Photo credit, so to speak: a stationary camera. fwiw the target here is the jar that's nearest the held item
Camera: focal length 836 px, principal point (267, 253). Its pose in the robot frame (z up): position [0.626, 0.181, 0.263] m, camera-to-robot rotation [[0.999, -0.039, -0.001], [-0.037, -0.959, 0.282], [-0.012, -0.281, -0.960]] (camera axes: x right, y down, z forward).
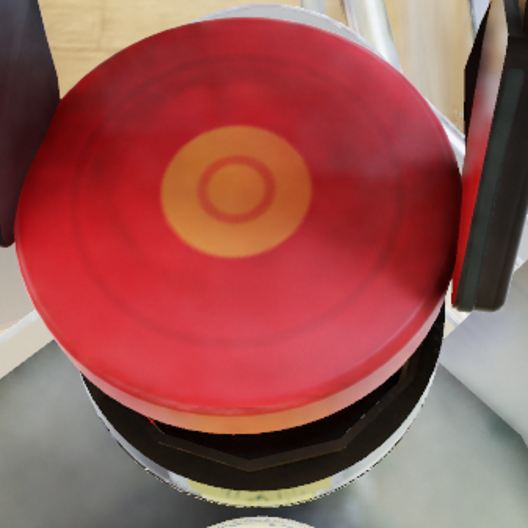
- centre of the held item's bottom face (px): (241, 224)
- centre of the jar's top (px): (256, 284)
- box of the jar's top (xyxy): [76, 120, 435, 469]
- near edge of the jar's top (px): (278, 469)
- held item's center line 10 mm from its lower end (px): (236, 192)
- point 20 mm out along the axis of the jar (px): (252, 248)
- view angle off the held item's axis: 27 deg
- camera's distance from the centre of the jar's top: 13.4 cm
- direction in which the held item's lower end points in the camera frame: [0.04, 0.42, 0.90]
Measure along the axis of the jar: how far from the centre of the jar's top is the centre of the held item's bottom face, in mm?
Hard to tell when looking along the axis: probably 4 to 18 mm. A side view would settle it.
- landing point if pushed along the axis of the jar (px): (244, 243)
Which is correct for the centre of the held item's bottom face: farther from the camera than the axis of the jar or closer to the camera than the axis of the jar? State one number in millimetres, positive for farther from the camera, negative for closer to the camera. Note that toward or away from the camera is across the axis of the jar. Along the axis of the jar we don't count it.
7.1
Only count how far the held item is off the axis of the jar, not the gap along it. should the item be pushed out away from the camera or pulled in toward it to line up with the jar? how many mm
pulled in toward the camera, 7.1 mm
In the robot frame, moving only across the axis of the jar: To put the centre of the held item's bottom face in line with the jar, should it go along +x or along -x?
+x
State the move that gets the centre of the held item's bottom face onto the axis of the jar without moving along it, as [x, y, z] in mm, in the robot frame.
[1.7, -6.9, 0.0]
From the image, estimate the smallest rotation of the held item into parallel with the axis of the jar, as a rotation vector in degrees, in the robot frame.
[9, 1, 0]
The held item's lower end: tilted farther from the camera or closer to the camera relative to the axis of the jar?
closer
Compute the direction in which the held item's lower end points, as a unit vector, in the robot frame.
[0.02, -0.15, -0.99]
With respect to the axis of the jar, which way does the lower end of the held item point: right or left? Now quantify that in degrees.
right, 1 deg
